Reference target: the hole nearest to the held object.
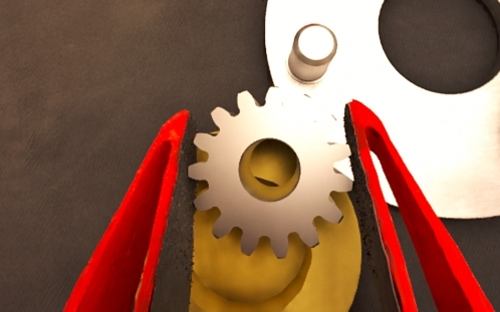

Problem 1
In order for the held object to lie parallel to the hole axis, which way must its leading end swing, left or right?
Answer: Left
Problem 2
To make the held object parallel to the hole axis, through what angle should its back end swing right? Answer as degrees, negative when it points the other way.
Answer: 2
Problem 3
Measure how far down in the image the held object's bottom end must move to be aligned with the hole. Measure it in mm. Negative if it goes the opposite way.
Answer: 26
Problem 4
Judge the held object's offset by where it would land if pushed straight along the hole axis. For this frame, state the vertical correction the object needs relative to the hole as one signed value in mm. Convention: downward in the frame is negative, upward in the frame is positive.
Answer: -26 mm
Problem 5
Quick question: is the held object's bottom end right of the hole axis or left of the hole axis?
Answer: Right
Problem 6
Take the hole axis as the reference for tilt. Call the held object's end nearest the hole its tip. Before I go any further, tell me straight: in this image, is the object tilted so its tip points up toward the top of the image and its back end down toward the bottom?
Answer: Yes
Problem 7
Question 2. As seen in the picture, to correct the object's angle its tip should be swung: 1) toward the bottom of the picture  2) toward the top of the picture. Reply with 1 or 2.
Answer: 1
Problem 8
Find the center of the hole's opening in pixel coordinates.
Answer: [243, 246]
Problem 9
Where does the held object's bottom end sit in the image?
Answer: [273, 162]
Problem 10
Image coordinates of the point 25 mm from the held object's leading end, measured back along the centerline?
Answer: [269, 169]
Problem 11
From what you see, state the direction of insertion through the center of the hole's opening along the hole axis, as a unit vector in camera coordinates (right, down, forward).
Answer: [0.02, 0.21, 0.98]
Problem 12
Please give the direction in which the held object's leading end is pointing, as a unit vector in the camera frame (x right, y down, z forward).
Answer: [0.07, 0.17, 0.98]
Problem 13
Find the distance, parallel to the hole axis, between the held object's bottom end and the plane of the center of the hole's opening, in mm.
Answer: Can't tell exactly from nearly end-on: roughly 0 to 11 mm. A side view would settle it.
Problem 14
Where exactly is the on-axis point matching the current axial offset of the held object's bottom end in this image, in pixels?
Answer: [242, 249]
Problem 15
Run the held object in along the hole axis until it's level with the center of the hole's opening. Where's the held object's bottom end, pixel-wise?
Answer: [273, 161]
